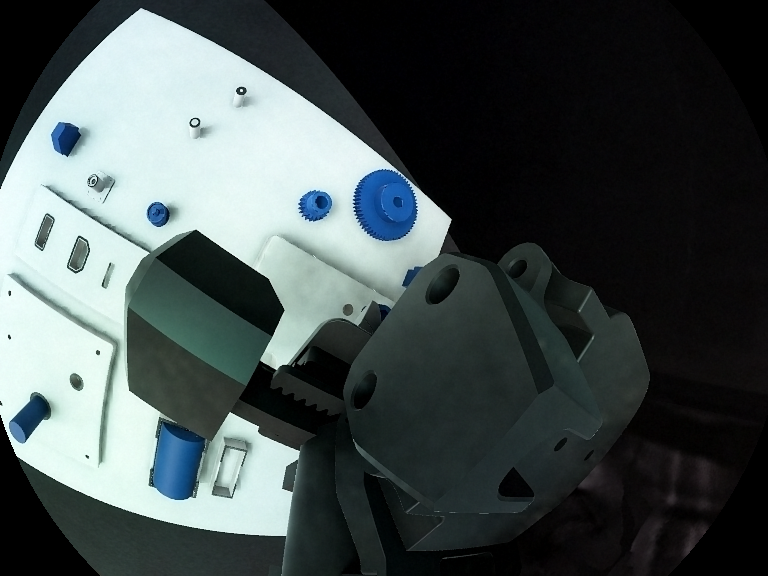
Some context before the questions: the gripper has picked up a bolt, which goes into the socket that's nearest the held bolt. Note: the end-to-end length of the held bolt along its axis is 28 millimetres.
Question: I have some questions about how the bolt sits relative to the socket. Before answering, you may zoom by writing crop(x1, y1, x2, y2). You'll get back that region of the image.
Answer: crop(300, 270, 400, 370)
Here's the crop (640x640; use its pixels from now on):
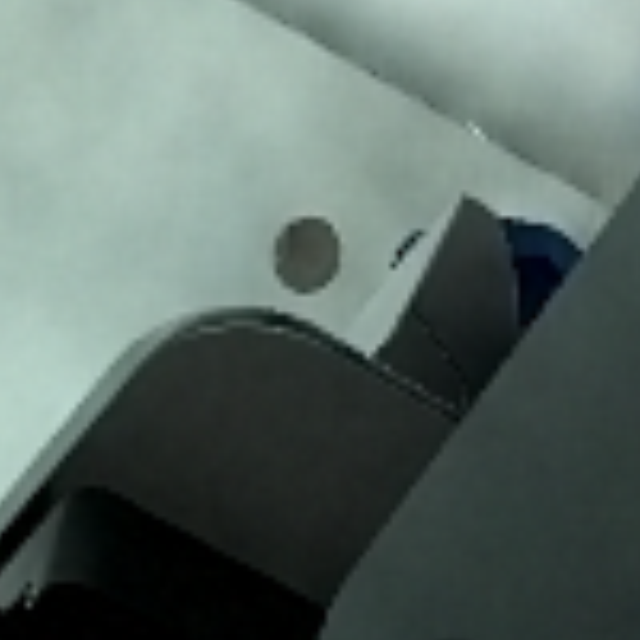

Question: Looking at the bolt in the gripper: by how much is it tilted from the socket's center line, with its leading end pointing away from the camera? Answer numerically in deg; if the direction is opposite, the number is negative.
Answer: 13

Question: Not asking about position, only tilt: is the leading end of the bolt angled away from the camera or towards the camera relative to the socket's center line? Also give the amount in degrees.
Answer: 13 degrees away

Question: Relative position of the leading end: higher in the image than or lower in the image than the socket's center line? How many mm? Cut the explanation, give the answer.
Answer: 2.4 mm higher
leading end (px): [426, 267]
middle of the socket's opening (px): [308, 255]
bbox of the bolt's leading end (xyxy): [390, 230, 462, 305]
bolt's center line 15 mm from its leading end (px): [477, 279]
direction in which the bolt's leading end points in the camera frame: [-0.39, 0.00, 0.92]
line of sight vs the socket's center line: 29 degrees
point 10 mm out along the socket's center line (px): [349, 268]
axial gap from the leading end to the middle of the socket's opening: 25.4 mm
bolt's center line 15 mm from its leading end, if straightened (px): [506, 290]
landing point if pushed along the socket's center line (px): [313, 235]
